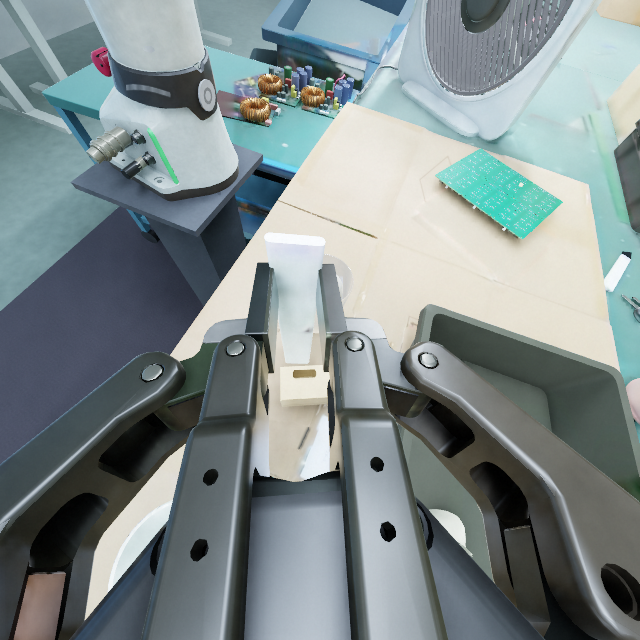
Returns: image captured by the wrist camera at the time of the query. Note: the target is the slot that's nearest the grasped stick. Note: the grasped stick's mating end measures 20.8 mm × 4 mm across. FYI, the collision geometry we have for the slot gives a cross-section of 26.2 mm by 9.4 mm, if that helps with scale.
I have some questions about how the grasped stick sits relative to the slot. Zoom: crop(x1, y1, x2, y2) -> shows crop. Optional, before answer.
crop(240, 310, 340, 410)
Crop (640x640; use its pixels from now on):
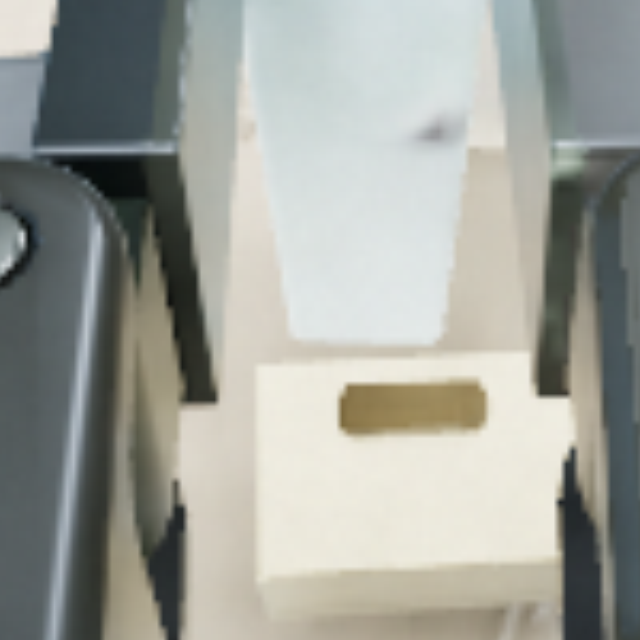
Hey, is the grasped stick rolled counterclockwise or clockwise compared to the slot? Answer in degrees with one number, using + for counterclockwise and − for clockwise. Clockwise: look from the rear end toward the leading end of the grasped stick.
-3.1
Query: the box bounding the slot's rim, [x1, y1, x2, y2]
[336, 379, 489, 438]
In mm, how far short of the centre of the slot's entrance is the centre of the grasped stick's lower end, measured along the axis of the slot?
Hard to tell from nearly end-on: roughly 52 to 81 mm. A look from the side would help.
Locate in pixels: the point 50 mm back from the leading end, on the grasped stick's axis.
[369, 203]
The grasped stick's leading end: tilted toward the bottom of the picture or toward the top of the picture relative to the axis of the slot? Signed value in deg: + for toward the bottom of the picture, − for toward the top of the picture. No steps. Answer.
-0.8
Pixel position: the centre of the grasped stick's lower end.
[366, 328]
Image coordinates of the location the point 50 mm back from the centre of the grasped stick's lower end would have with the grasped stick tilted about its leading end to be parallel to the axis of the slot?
[376, 197]
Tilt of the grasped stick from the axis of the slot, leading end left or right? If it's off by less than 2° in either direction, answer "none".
none
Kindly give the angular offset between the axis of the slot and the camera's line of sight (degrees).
13.8°
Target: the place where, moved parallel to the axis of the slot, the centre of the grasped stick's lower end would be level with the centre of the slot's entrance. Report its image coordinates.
[359, 431]
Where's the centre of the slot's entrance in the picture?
[413, 408]
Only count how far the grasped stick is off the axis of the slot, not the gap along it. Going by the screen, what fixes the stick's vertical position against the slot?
Bring it higher
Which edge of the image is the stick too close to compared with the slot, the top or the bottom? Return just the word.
bottom
